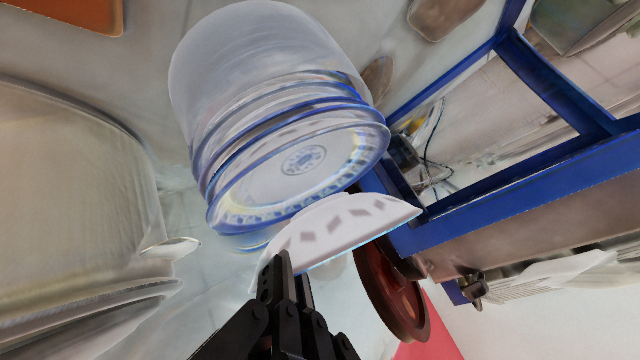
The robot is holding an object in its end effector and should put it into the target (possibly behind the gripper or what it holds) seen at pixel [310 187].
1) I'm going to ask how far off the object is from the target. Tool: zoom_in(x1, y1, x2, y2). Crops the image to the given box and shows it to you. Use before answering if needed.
zoom_in(150, 40, 460, 350)
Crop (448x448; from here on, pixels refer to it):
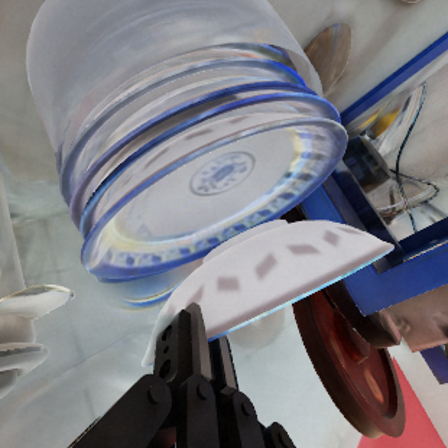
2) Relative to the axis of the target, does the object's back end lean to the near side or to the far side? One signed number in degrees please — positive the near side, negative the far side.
0.5
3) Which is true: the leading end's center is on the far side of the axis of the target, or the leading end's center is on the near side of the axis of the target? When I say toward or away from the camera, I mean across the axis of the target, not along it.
Far side
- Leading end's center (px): [245, 242]
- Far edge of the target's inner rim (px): [242, 236]
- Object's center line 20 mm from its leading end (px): [256, 266]
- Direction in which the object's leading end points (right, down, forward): [-0.42, -0.85, 0.32]
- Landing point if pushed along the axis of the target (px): [236, 224]
